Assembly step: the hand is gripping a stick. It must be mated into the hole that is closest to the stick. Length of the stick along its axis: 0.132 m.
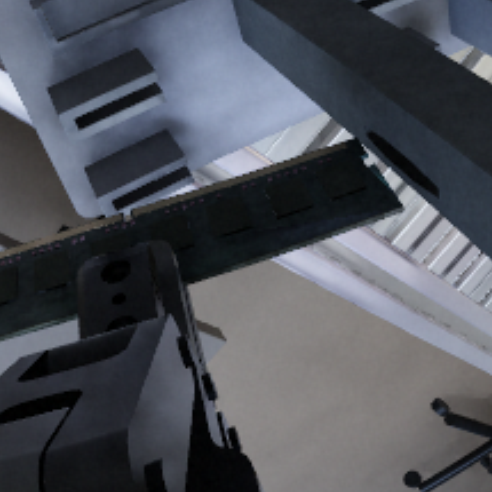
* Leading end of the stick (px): [379, 171]
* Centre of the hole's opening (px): [399, 160]
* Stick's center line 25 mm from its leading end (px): [281, 204]
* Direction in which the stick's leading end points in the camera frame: [0.95, -0.31, 0.09]
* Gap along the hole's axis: 0.0077 m
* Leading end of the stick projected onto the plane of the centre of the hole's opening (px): [405, 158]
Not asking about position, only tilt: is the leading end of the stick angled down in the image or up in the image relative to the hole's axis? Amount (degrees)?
8 degrees down
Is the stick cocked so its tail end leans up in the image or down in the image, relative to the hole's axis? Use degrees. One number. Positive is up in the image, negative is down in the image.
8
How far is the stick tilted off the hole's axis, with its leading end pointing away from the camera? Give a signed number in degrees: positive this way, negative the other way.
-7
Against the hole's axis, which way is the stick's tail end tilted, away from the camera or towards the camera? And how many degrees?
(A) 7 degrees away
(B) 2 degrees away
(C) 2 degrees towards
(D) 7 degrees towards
A
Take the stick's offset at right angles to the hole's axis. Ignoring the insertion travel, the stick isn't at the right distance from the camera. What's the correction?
Move it farther from the camera.
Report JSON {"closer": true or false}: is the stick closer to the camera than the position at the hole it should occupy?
{"closer": true}
